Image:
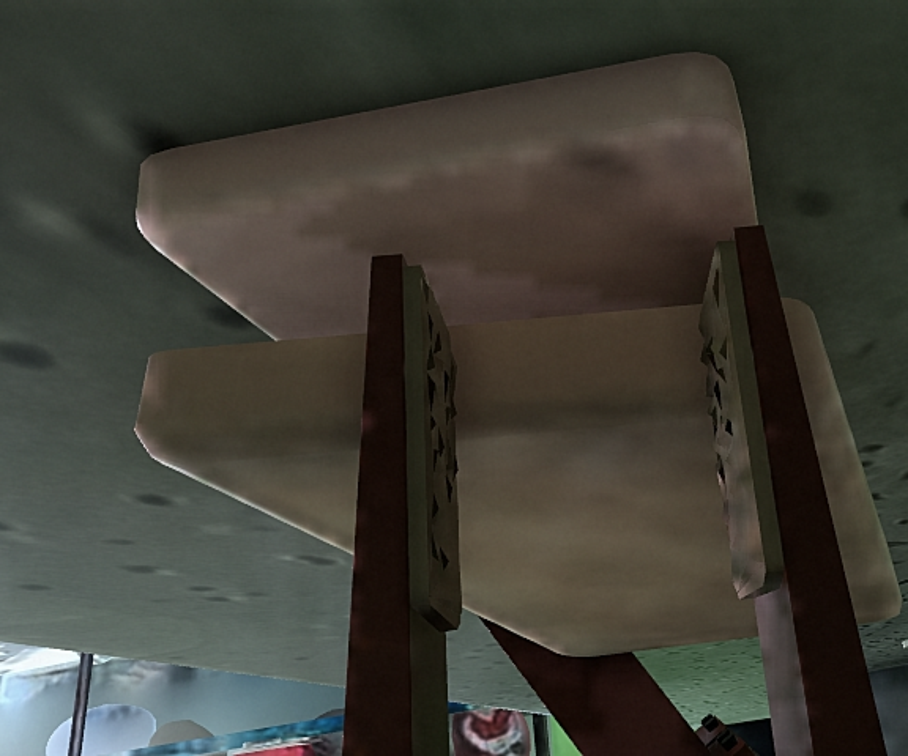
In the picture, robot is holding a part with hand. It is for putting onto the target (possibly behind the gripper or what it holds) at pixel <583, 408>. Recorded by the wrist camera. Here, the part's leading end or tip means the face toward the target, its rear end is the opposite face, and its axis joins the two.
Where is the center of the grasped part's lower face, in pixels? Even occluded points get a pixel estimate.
[615, 483]

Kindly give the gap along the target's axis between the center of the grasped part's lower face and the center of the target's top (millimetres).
16.1

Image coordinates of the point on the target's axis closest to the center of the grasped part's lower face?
[592, 487]

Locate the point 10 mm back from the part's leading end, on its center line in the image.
[620, 533]

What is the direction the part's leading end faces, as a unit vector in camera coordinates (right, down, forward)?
[-0.09, -0.84, 0.53]

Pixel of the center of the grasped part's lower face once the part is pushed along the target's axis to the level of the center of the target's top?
[604, 404]

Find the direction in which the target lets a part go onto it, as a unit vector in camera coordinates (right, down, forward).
[-0.12, -0.90, 0.41]

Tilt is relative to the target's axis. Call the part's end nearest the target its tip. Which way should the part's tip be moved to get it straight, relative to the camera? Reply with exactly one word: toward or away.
toward

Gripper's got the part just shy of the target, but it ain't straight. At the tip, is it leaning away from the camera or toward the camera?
Away

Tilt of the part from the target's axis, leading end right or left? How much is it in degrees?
1 degree right

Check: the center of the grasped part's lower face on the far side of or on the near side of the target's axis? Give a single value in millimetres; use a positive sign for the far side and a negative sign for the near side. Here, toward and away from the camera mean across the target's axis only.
-0.3

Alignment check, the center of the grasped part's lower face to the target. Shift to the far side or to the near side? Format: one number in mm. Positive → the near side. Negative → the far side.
-0.3
